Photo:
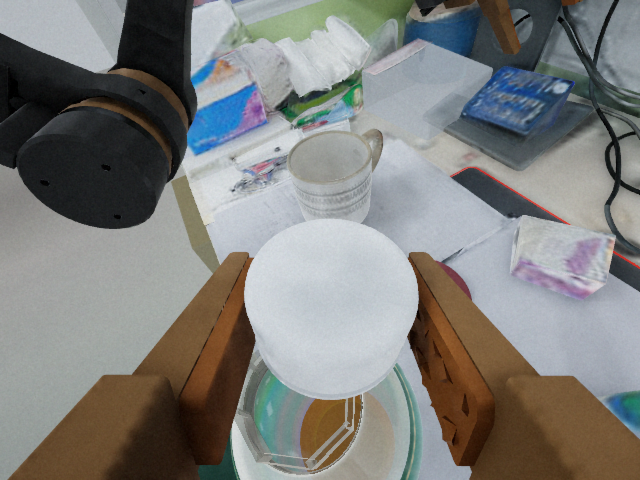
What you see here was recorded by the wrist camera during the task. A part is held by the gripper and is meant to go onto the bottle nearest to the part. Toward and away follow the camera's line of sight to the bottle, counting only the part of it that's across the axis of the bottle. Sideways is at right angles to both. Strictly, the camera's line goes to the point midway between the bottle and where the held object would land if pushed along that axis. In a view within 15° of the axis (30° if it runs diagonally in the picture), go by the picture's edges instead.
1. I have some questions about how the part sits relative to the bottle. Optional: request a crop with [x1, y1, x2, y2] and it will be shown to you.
[90, 110, 460, 480]
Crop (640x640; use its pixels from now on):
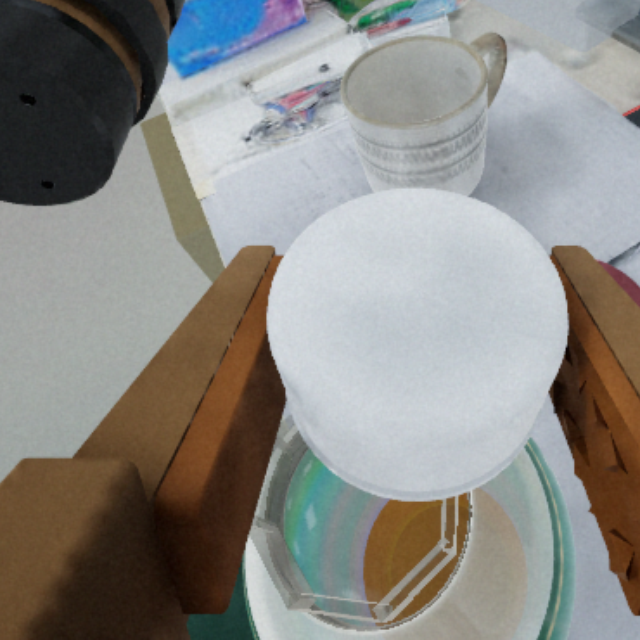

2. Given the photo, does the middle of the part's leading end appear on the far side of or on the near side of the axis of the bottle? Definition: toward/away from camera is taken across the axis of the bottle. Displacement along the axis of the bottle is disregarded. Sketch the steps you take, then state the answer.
Leading end at x=414, y=361, bottle at x=351, y=486
Gap along the axis ≈ 4.1 mm
Pushed straight on, it lands at x=417, y=374
Its miss has a component of 59.7 px to the far side
Scale that way ≈ 8.37 px/mm
Offset = 59.7 / 8.37 = 7.1 mm
So: Far side

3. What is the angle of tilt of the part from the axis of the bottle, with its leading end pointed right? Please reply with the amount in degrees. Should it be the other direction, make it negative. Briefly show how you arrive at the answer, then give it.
Leading end at x=414, y=361
10 mm back along its center line: x=415, y=319
If it were straight, that would be at x=404, y=325
The difference has a component of 13.0 px right
At about 9.44 px/mm, that's 13.0 / 9.44 = 1.4 mm
Its tail end leans asin(1.4 / 10) = 8° that way, so its leading end points left
So: -8
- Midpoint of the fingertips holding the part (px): x=412, y=293
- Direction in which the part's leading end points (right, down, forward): [0.01, 0.66, 0.75]
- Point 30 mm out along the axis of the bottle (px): x=257, y=401
